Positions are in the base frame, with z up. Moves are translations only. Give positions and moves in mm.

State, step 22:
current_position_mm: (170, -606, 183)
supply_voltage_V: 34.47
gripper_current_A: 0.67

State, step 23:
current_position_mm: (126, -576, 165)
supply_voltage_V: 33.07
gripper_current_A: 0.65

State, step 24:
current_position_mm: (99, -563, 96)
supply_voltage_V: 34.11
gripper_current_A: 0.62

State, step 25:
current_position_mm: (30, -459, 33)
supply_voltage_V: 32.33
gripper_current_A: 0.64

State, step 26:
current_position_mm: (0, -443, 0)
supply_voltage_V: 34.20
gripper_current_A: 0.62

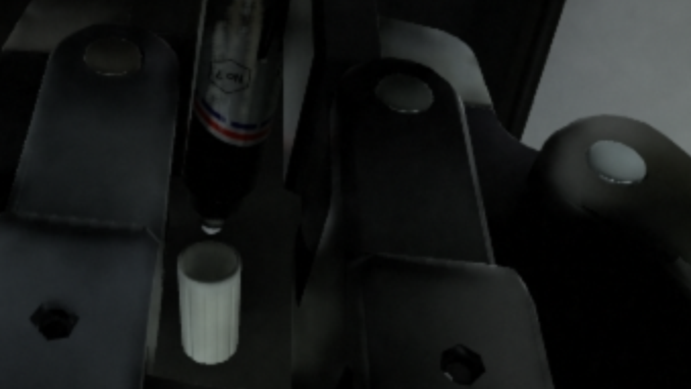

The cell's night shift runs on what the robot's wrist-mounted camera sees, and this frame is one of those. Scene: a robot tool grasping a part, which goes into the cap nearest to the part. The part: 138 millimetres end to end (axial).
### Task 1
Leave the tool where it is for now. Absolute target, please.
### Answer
(0, -443, 0)
